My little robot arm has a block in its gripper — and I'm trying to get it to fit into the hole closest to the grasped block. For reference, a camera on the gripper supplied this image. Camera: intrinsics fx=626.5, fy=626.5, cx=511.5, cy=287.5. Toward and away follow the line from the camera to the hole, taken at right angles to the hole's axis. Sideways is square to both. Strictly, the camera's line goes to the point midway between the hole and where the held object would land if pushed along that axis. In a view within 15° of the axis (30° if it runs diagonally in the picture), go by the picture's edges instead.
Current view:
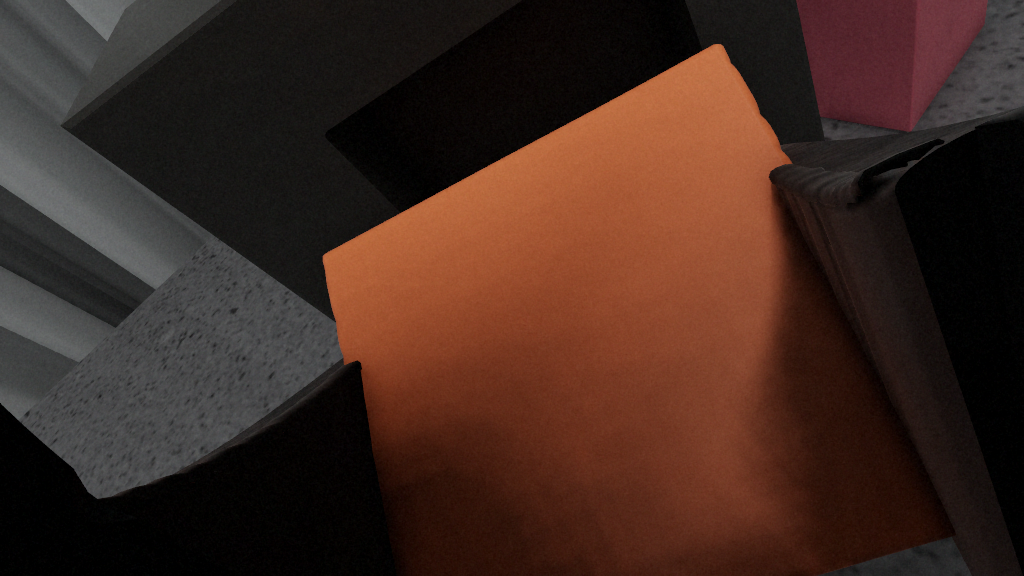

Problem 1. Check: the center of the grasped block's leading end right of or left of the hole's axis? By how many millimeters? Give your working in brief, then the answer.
Leading end at [568, 231], hole at [558, 159]
Gap along the axis ≈ 20.8 mm
Pushed straight in, it lands at [543, 163]
Its miss has a component of 15.4 px left
Scale that way ≈ 5.04 px/mm
Offset = 15.4 / 5.04 = 3.1 mm
Final answer: Left, 3.1 mm
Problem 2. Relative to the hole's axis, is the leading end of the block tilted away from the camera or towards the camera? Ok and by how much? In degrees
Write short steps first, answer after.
If it were straight, the block would be seen about 44° from end-on
It's seen about 64° from end-on
Its rear end leans 64 - 44 = 20° away from the camera, so its leading end points towards the camera
Final answer: Towards, 20°
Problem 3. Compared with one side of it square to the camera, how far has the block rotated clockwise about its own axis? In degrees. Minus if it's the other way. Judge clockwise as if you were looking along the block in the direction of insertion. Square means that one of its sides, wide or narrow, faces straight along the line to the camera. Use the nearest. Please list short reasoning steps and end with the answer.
Across its leading end, its midline runs from [422, 302] to [738, 148]
Square to the camera, that would run from [409, 294] to [738, 163]
So it's rolled about 10° counterclockwise
Final answer: -10
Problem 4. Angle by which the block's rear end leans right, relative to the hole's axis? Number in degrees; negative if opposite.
0
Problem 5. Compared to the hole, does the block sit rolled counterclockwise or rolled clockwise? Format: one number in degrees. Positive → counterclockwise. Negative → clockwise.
-1
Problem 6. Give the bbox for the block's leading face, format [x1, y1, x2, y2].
[317, 36, 749, 332]
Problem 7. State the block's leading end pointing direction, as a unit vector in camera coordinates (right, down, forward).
[-0.29, -0.87, 0.38]
